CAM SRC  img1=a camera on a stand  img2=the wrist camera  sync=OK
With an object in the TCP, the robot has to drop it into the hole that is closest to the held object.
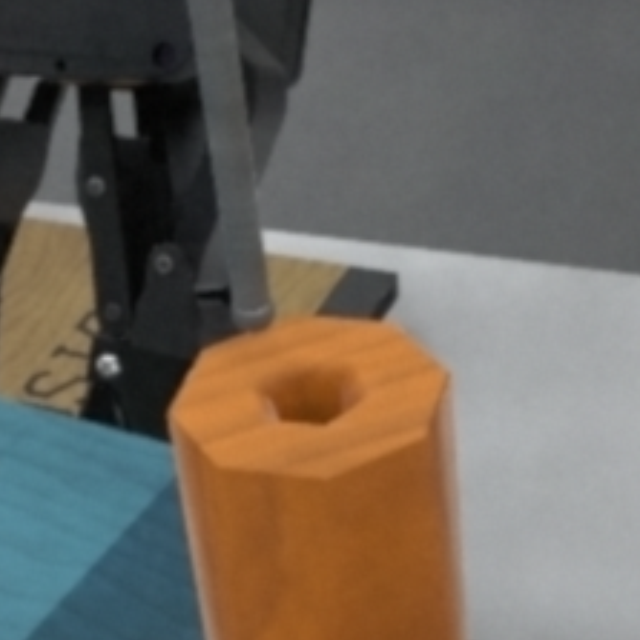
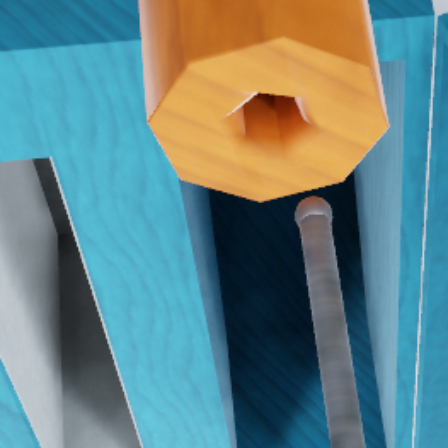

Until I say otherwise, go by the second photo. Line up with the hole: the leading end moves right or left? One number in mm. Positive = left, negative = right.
3.0
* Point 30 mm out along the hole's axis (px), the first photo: [271, 63]
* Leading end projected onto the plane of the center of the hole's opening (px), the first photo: [266, 404]
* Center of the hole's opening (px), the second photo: [271, 127]
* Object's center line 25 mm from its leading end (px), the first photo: [216, 47]
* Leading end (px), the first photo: [256, 329]
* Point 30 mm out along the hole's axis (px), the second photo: [302, 389]

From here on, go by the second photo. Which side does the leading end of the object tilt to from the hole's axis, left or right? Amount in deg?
Left, 1°
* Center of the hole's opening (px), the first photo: [309, 390]
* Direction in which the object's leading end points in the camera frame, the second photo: [-0.15, -0.88, 0.45]
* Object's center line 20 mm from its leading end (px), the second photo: [337, 376]
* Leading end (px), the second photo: [311, 200]

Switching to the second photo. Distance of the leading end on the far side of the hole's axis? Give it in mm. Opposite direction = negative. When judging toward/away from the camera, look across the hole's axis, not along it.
2.4

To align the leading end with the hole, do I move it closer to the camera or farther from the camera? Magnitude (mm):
Closer, 2.4 mm
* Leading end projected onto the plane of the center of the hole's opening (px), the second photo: [303, 140]
